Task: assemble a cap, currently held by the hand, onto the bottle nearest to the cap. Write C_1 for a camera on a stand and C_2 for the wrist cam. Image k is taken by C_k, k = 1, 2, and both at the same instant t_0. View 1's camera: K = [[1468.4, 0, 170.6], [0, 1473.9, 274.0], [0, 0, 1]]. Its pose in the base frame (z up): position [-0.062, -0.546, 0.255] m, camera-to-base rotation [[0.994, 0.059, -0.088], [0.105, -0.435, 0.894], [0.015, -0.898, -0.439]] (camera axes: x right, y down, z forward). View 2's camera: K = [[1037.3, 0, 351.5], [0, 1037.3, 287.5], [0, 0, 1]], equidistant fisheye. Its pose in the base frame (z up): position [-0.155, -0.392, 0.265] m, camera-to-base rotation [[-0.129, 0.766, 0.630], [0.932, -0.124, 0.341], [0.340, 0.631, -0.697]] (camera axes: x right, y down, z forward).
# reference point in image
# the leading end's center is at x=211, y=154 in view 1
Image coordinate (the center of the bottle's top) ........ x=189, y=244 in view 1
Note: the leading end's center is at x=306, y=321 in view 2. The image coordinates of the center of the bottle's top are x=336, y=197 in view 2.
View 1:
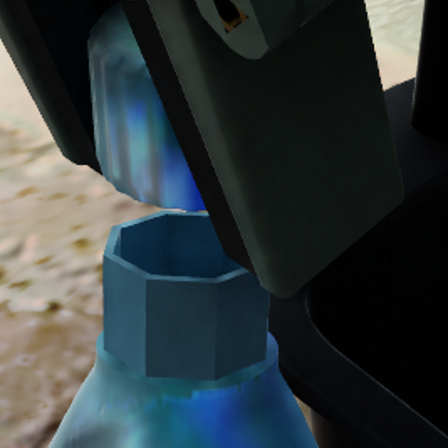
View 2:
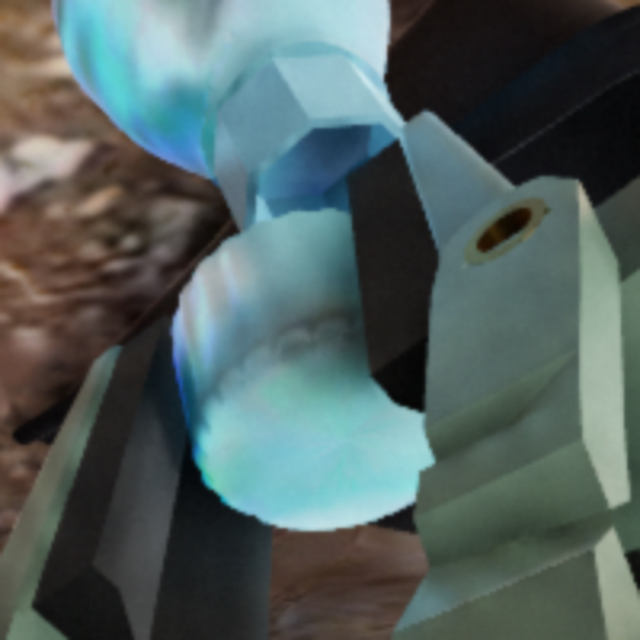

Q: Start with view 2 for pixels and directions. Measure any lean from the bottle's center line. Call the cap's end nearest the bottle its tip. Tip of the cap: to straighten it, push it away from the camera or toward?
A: Toward
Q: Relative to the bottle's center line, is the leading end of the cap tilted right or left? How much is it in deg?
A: 5 deg right
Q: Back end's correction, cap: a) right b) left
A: a
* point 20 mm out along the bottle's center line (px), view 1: x=192, y=118
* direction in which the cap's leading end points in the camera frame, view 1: [0.06, 0.84, 0.54]
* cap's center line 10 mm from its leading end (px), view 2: x=324, y=378
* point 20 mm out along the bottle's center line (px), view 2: x=393, y=295
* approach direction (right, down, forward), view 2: [-0.34, -0.63, 0.70]
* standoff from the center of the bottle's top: 18.5 mm
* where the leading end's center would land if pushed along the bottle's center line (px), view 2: x=262, y=228
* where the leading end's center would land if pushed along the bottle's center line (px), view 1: x=208, y=274
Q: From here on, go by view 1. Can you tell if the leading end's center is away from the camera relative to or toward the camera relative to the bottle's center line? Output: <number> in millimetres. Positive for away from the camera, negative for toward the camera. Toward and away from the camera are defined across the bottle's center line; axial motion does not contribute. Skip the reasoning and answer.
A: -10.1
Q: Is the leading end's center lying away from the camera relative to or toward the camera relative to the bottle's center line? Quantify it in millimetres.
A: 10.1 mm toward
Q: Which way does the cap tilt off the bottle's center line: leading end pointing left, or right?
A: right
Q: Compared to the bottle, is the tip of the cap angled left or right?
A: Right.
